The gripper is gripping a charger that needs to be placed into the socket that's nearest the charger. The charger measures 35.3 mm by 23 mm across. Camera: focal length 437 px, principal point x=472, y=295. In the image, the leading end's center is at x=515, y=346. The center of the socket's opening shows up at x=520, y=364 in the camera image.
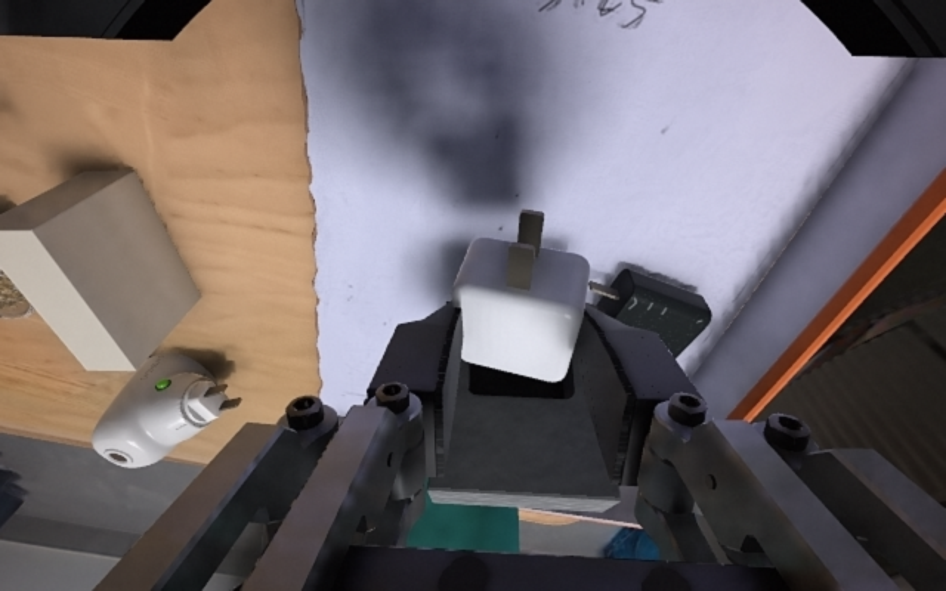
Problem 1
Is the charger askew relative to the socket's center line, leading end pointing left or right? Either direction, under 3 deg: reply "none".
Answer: none
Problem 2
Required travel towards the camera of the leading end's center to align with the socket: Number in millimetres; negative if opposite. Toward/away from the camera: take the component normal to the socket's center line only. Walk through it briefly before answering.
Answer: Leading end at x=515, y=346, socket at x=520, y=364
Gap along the axis ≈ 12.4 mm
Pushed straight in, it lands at x=512, y=362
Its miss has a component of 0.2 px farther from the camera
Scale that way ≈ 2.55 px/mm
Offset = 0.2 / 2.55 = 0.1 mm
Answer: +0.1
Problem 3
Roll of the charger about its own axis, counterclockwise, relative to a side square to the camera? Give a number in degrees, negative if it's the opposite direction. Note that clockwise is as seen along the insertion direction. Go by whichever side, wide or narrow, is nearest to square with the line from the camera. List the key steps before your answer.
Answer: Across its leading end, its midline runs from x=469, y=335 to x=562, y=357
Square to the camera, that would run from x=468, y=340 to x=563, y=351
So it's rolled about 8° clockwise
Answer: -8
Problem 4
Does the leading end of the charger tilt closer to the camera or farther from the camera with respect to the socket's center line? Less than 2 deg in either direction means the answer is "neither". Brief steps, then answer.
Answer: Leading end at x=515, y=346
50 mm back along its center line: x=526, y=235
If it were straight, that would be at x=531, y=249
The difference has a component of 13.2 px farther from the camera
At about 3.14 px/mm, that's 13.2 / 3.14 = 4.2 mm
Its tail end leans asin(4.2 / 50) = 5° that way, so its leading end points closer to the camera
Answer: Closer
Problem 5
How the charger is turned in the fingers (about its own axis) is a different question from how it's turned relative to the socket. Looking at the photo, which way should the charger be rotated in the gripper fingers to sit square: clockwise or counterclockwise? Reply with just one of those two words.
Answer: counterclockwise
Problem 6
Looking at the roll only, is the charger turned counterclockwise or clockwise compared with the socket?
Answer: Clockwise
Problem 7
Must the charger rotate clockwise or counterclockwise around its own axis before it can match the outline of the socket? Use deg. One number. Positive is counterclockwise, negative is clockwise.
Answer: +13
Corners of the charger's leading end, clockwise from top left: x=478, y=311, x=567, y=330, x=557, y=385, x=460, y=362
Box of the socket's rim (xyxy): [466, 331, 575, 399]
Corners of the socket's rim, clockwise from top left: x=470, y=331, x=570, y=336, x=575, y=399, x=466, y=394
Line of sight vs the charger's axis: 33 deg
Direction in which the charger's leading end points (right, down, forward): [0.02, 0.63, 0.78]
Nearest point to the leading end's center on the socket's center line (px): x=523, y=348
